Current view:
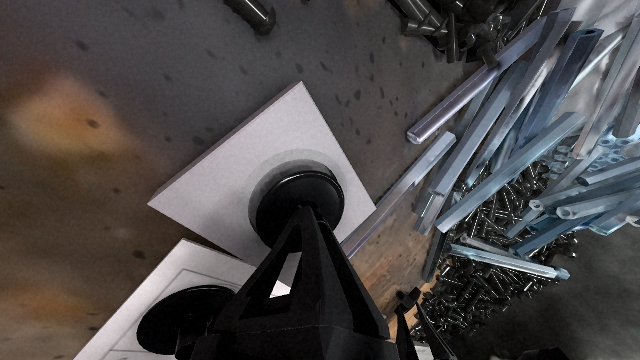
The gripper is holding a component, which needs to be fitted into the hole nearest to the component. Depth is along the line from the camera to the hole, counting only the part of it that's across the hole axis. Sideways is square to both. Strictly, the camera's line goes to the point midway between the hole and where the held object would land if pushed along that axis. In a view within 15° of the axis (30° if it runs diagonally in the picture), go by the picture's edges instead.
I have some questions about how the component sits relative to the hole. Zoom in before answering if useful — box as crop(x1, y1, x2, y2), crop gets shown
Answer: crop(170, 80, 370, 280)
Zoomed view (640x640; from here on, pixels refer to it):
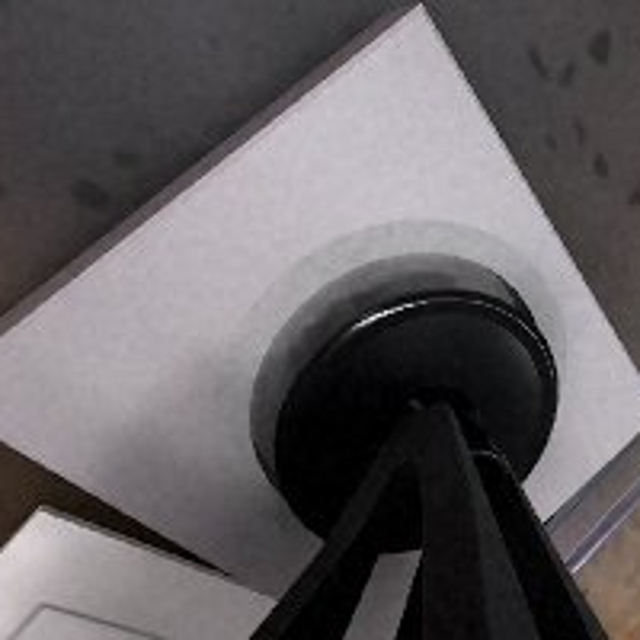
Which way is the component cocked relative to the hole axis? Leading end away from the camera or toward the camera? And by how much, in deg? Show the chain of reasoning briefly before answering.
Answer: If it were straight, the component would be seen about 38° from end-on
It's seen about 39° from end-on
Its rear end leans 39 - 38 = 1° away from the camera, so its leading end points toward the camera
So: 1° toward
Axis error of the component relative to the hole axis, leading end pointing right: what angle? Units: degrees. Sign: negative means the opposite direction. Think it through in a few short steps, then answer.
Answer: Leading end at [427, 425]
10 mm back along its center line: [441, 446]
If it were straight, that would be at [441, 446]
The difference has a component of 0.3 px left
At about 4.17 px/mm, that's 0.3 / 4.17 = 0.1 mm
Its rear end leans asin(0.1 / 10) = 1° that way, so its leading end points right
So: 1
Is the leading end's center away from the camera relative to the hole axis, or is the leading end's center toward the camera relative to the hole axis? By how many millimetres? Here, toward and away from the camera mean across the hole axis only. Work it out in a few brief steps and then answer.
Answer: Leading end at [427, 425], hole at [412, 400]
Gap along the axis ≈ 0.7 mm
Pushed straight in, it lands at [426, 424]
Its miss has a component of 27.0 px away from the camera
Scale that way ≈ 3.16 px/mm
Offset = 27.0 / 3.16 = 8.5 mm
So: 8.5 mm away
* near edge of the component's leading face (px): [349, 317]
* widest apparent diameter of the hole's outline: 313 px
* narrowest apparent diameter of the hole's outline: 253 px
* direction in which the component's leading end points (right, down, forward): [-0.43, -0.37, 0.82]
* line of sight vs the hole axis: 35°
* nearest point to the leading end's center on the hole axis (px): [413, 402]
